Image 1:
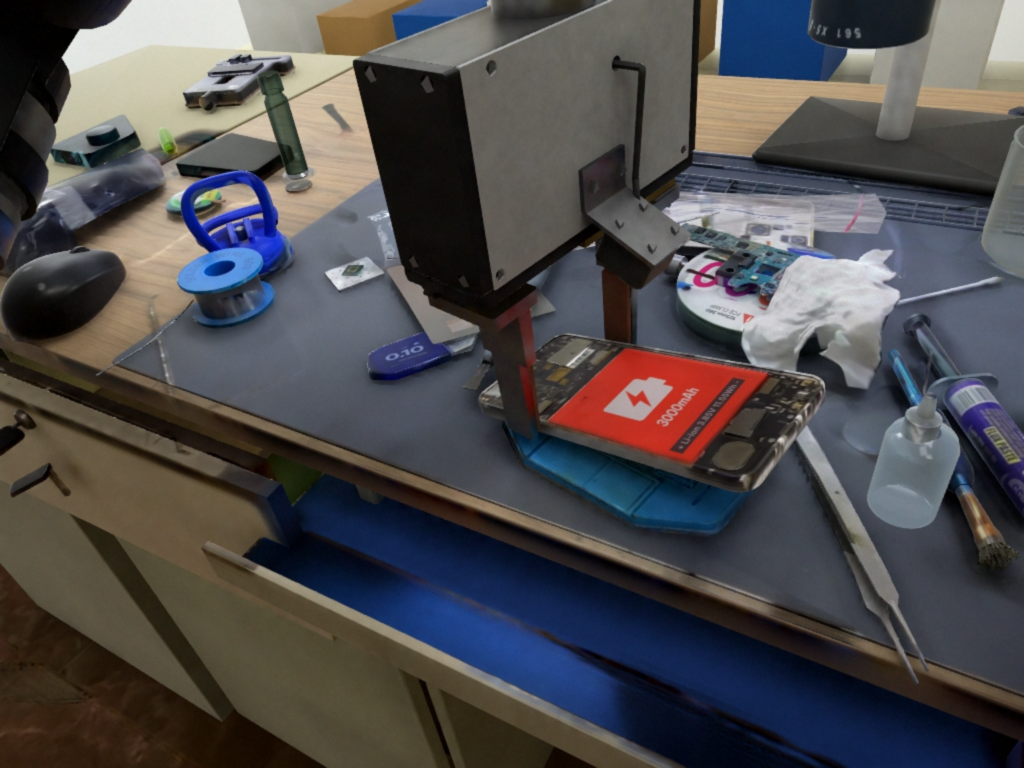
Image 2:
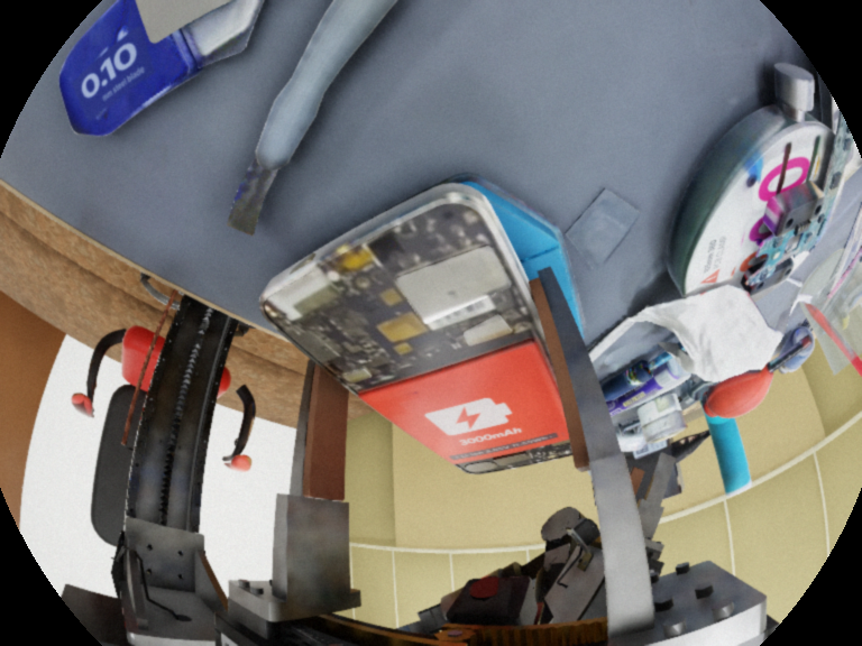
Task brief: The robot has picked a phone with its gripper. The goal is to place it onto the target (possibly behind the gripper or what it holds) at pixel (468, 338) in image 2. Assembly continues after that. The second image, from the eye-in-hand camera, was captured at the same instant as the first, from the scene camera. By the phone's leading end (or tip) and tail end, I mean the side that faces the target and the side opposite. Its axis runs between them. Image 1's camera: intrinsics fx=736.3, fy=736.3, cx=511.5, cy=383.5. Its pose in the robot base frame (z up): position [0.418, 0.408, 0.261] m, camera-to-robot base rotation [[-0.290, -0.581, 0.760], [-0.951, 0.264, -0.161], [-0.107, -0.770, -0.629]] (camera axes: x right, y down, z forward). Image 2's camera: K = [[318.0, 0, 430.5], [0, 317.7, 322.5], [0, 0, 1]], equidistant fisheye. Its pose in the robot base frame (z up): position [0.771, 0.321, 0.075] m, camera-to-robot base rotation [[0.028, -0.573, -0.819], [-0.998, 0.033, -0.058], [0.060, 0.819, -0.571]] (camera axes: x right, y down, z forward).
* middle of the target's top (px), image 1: [632, 430]
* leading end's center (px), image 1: [637, 404]
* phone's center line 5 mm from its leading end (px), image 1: [635, 395]
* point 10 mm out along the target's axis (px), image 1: [632, 414]
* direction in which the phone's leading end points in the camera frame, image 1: [0.27, 0.82, 0.50]
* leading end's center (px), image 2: [474, 388]
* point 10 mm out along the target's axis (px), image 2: [471, 359]
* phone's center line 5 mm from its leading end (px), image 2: [474, 399]
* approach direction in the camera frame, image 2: [-0.06, -0.82, 0.57]
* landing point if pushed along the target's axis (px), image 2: [467, 343]
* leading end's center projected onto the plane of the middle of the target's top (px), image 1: [637, 435]
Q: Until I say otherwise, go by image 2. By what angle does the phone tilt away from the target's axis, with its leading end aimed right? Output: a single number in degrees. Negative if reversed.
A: +5
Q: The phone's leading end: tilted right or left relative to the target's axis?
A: right
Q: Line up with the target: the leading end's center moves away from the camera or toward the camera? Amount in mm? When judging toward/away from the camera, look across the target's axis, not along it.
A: toward, 4.5 mm
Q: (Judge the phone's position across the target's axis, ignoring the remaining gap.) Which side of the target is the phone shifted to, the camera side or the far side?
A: The far side, 4.5 mm.
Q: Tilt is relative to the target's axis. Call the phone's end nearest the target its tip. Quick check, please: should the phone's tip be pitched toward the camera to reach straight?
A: Yes
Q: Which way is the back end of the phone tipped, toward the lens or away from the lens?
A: Toward the lens
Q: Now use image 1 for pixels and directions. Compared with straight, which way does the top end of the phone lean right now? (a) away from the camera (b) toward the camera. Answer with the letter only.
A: a
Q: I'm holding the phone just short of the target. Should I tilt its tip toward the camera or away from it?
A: Away from the camera.
